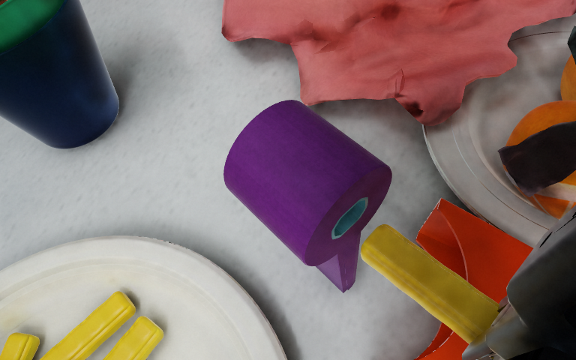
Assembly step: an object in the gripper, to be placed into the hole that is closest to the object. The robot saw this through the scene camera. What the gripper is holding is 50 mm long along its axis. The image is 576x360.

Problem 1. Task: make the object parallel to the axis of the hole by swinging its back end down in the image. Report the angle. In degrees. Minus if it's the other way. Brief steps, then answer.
Leading end at [369, 237]
30 mm back along its center line: [457, 304]
If it were straight, that would be at [453, 309]
The difference has a component of 6.5 px up in the image
At about 3.68 px/mm, that's 6.5 / 3.68 = 1.8 mm
Its back end leans asin(1.8 / 30) = 3° that way, so its leading end points down in the image
Final answer: 3

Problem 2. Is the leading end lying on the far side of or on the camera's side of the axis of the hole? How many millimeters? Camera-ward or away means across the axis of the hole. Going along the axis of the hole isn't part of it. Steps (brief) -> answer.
Leading end at [369, 237], hole at [350, 218]
Gap along the axis ≈ 8.0 mm
Pushed straight in, it lands at [350, 221]
Its miss has a component of 2.1 px away from the camera
Scale that way ≈ 0.97 px/mm
Offset = 2.1 / 0.97 = 2.2 mm
Final answer: 2.2 mm to the far side
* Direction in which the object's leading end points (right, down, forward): [-0.72, -0.55, 0.43]
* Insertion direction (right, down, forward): [-0.67, -0.59, 0.45]
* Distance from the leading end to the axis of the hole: 2.3 mm
